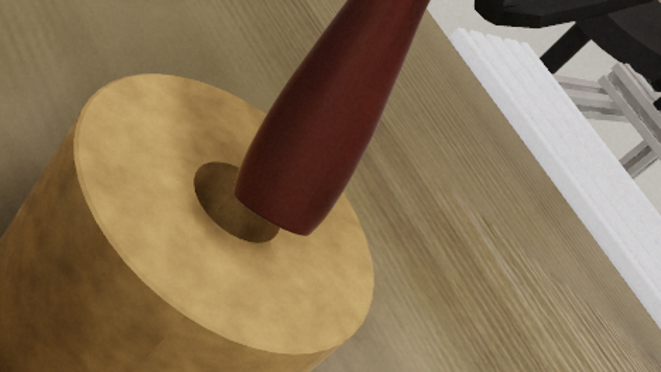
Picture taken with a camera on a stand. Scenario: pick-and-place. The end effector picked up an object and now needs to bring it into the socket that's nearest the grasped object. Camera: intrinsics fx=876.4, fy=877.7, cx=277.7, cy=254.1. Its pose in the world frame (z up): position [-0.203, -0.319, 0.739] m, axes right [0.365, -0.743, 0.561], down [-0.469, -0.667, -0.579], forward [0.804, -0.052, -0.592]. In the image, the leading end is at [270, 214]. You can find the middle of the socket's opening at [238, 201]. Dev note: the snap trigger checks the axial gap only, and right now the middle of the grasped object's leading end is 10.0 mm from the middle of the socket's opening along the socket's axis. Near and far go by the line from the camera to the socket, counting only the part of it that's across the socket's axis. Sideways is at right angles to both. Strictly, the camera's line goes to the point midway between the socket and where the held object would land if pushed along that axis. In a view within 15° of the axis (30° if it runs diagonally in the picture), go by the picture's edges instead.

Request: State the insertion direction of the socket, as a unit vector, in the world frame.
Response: [0.00, 0.00, -1.00]
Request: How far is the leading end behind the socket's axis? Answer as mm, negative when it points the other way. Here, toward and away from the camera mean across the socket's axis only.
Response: -10.3
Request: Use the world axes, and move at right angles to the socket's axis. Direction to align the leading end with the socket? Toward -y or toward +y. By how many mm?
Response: 6.3 mm +y
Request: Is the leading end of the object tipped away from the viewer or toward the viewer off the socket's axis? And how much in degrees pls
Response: 25° toward
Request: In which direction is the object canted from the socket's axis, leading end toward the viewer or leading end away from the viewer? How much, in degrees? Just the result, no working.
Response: 25° toward
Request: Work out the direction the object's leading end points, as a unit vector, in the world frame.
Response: [-0.41, -0.22, -0.89]
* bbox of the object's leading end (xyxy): [230, 191, 310, 238]
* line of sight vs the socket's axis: 54°
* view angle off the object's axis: 80°
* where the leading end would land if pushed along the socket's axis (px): [241, 246]
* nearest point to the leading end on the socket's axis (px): [266, 169]
